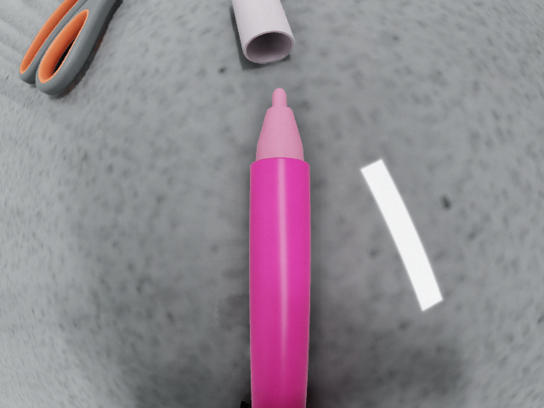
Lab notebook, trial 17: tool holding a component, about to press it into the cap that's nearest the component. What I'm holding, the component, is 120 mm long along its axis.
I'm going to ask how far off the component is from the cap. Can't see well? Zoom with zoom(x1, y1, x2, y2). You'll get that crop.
zoom(190, 10, 380, 200)
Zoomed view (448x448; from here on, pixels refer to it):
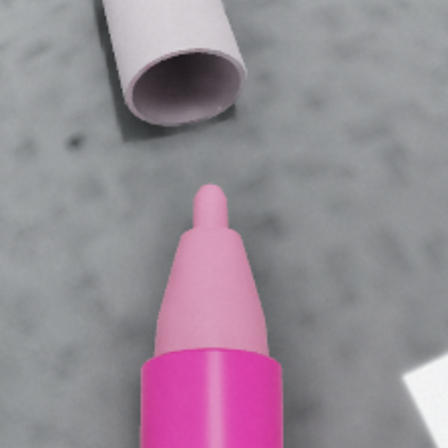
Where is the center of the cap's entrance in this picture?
(186, 89)
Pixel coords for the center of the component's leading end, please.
(210, 189)
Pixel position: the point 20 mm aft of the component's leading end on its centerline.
(211, 344)
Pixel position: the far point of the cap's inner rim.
(195, 120)
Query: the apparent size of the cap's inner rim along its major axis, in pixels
111 px
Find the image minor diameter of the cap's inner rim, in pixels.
67 px
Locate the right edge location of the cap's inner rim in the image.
(240, 76)
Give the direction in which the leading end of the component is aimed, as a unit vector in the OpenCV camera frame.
[0.00, -0.99, 0.11]
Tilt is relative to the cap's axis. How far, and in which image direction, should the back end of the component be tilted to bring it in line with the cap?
12° to the right
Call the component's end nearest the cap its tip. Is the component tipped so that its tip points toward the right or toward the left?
Its tip points toward the right.
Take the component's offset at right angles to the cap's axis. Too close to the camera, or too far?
Too far.
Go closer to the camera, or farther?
Closer.
